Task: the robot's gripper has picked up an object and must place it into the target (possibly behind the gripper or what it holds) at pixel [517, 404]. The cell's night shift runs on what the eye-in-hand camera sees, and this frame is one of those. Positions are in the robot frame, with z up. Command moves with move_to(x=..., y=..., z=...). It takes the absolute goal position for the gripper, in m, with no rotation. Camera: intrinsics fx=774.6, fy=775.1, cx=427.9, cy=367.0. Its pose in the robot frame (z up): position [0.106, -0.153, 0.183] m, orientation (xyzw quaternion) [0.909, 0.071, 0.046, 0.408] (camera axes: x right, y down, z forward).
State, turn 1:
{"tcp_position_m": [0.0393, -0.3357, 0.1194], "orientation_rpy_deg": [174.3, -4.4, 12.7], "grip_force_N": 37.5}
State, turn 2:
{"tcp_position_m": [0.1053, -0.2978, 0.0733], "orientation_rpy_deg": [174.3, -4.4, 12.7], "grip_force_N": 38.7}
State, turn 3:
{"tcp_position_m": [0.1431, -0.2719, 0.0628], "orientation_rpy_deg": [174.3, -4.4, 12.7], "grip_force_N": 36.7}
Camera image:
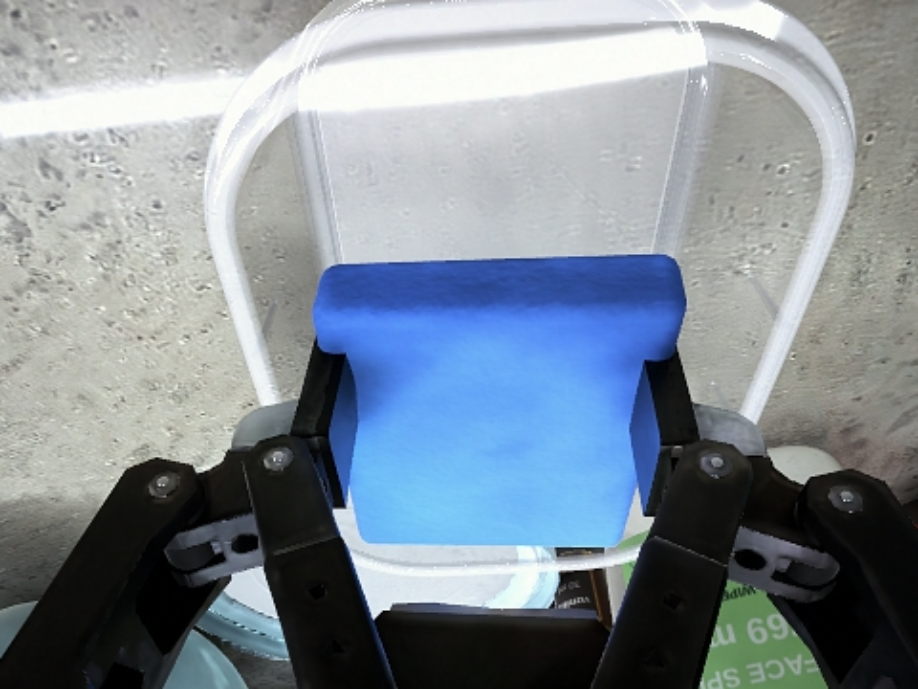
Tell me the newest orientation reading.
[174.3, -4.4, 12.7]

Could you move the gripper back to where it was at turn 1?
move_to(x=0.0393, y=-0.3357, z=0.1194)

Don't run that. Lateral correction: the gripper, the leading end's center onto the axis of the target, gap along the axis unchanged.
move_to(x=0.1522, y=-0.2801, z=0.0628)

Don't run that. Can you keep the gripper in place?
move_to(x=0.1431, y=-0.2719, z=0.0628)
